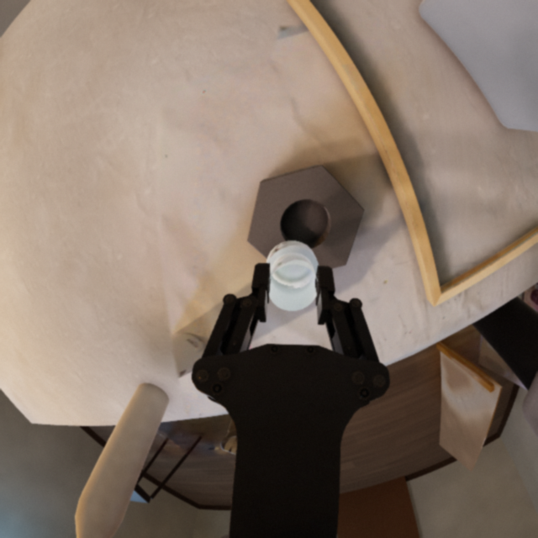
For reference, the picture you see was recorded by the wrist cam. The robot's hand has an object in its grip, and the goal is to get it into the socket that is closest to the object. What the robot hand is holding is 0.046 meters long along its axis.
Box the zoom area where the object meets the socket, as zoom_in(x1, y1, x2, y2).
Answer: zoom_in(220, 150, 380, 310)
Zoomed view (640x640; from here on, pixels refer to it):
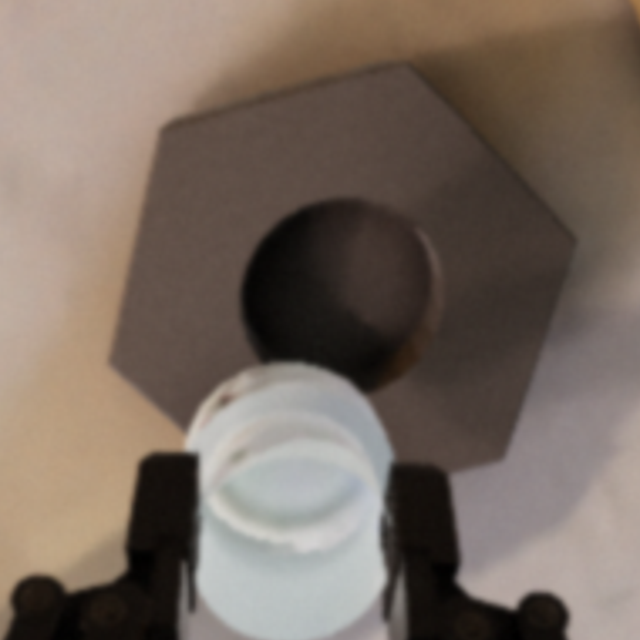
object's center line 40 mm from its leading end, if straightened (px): (291, 555)
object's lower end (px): (284, 458)
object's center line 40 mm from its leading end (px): (288, 542)
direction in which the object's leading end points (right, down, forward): [0.06, -0.33, 0.94]
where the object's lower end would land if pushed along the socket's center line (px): (281, 407)
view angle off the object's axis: 19°
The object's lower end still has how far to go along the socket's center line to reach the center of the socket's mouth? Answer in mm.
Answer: Unclear from nearly end-on: roughly 16 to 39 mm. A look from the side would help.
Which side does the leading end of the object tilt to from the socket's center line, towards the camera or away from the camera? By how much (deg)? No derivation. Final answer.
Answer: away, 3°
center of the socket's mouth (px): (342, 300)
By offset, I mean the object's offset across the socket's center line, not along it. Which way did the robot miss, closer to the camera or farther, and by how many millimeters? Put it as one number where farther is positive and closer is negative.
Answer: +20.6 mm
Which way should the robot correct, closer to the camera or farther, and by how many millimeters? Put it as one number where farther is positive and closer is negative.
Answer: -20.6 mm
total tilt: 3°
